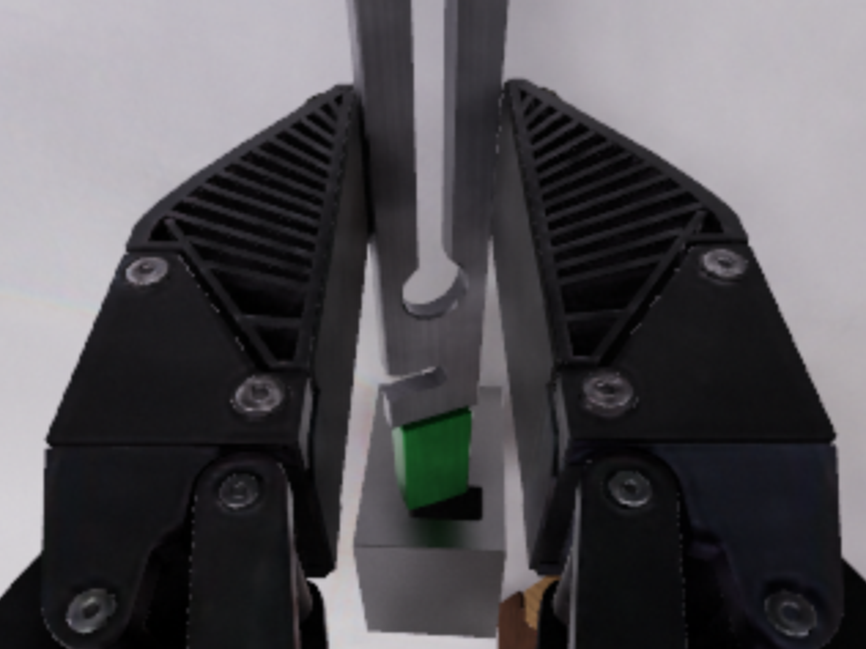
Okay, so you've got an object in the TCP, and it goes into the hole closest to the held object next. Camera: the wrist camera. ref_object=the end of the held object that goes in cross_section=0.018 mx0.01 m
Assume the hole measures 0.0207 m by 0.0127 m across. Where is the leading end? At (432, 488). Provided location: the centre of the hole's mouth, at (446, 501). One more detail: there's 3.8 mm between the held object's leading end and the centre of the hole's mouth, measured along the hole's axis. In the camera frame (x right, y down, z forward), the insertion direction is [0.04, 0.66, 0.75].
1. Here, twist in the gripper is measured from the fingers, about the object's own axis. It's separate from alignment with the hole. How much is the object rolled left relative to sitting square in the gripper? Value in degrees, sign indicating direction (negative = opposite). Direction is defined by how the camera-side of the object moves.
-20
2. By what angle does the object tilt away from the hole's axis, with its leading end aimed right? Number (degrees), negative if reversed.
0
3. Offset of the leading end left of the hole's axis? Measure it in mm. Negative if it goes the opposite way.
+4.0
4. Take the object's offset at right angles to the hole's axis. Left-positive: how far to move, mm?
-4.0 mm
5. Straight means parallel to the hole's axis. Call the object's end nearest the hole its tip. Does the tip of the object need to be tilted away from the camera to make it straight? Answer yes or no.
no
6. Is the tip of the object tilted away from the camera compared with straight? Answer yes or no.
yes
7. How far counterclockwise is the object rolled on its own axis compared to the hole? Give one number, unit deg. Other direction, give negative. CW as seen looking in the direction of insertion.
+24
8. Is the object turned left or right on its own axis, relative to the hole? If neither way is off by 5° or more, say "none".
right
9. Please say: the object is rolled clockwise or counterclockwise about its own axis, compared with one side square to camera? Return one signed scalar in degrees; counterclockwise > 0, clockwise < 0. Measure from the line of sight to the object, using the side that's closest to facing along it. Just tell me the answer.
+20
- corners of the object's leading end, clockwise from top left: (396, 484), (455, 466), (468, 493), (407, 512)
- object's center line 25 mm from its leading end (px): (431, 433)
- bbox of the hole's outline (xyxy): [408, 483, 483, 521]
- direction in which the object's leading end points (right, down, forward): [0.04, 0.57, 0.82]
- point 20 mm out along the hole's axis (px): (446, 453)
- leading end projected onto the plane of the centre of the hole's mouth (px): (432, 497)
